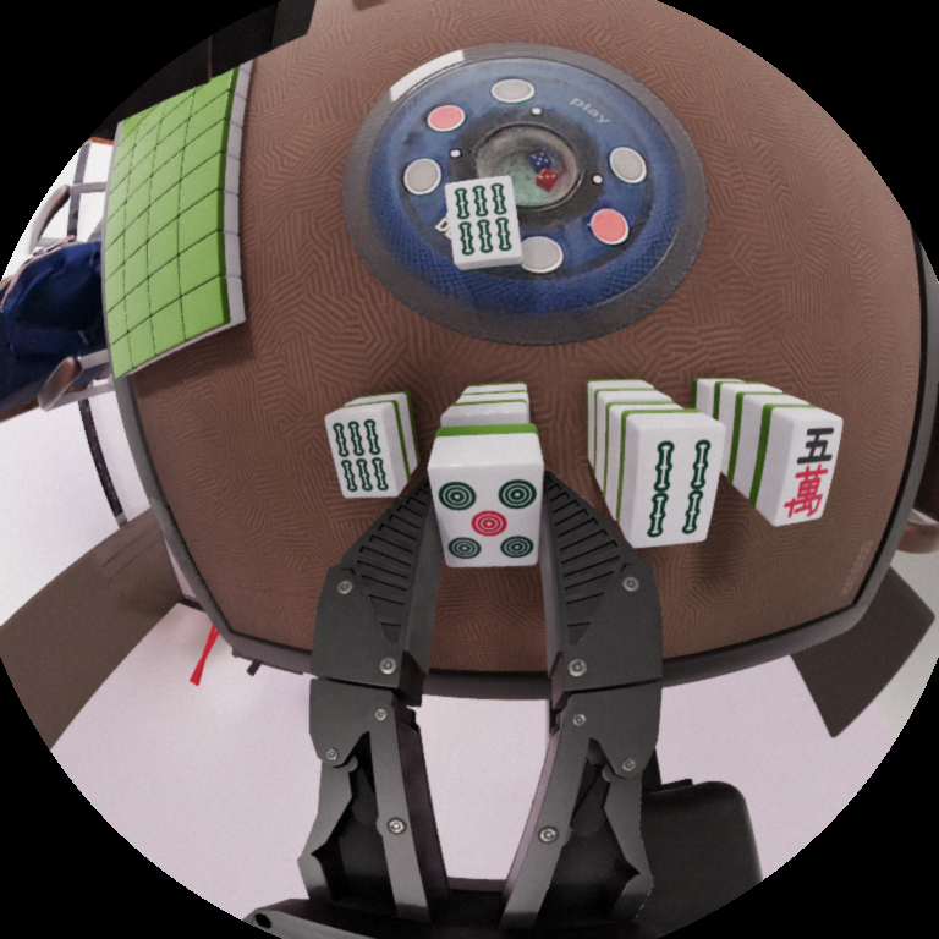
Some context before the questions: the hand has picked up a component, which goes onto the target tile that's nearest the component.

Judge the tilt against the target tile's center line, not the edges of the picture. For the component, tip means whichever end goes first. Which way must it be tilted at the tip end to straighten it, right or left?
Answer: right
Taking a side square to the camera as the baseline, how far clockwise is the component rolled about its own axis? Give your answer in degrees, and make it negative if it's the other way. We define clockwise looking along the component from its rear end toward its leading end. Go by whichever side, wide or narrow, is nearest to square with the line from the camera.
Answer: -4
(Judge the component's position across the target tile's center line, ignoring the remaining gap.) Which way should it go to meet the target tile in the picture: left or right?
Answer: Left
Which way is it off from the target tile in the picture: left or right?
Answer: Right
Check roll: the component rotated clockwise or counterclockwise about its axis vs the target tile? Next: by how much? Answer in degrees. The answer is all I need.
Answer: Clockwise, 2°
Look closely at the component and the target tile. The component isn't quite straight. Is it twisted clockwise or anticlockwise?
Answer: clockwise
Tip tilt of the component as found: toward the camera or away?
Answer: As found, the tip is tilted 12° toward the camera.
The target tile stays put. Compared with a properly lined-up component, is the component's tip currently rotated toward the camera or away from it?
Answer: The tip is rotated 12° toward the camera.
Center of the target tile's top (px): (487, 470)
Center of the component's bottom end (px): (489, 478)
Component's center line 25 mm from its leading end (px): (488, 523)
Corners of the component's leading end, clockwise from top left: (436, 425), (536, 421), (533, 522), (452, 524)
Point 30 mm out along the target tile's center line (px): (479, 504)
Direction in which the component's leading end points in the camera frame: [0.06, -0.59, 0.81]
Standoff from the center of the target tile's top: 9 mm
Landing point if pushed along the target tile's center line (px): (491, 469)
